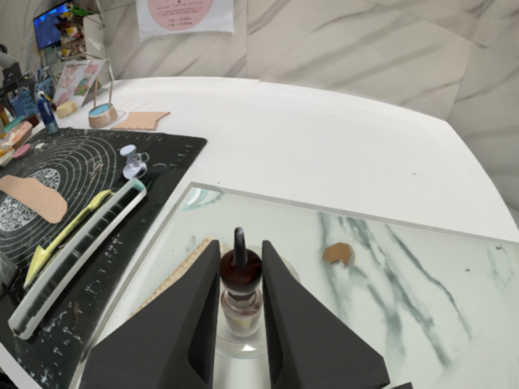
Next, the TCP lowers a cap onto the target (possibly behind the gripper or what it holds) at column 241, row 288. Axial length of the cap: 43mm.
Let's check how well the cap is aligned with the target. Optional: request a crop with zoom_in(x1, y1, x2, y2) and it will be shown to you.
zoom_in(170, 220, 290, 340)
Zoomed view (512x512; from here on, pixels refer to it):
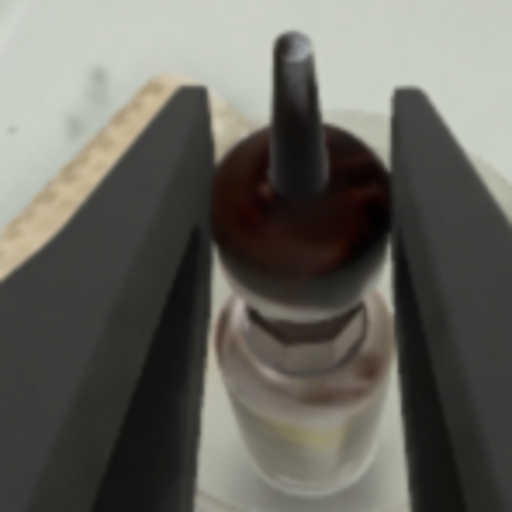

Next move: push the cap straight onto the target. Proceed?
Not yet. Shift the cap 2 mm towards the camera. Then guide it straight on.

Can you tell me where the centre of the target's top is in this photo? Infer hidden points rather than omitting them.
(303,291)

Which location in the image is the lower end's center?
(303,248)

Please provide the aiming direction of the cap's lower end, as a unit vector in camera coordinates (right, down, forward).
[-0.04, 0.70, 0.71]

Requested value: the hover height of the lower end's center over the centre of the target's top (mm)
10 mm

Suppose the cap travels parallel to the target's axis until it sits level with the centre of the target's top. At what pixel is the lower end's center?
(305,280)
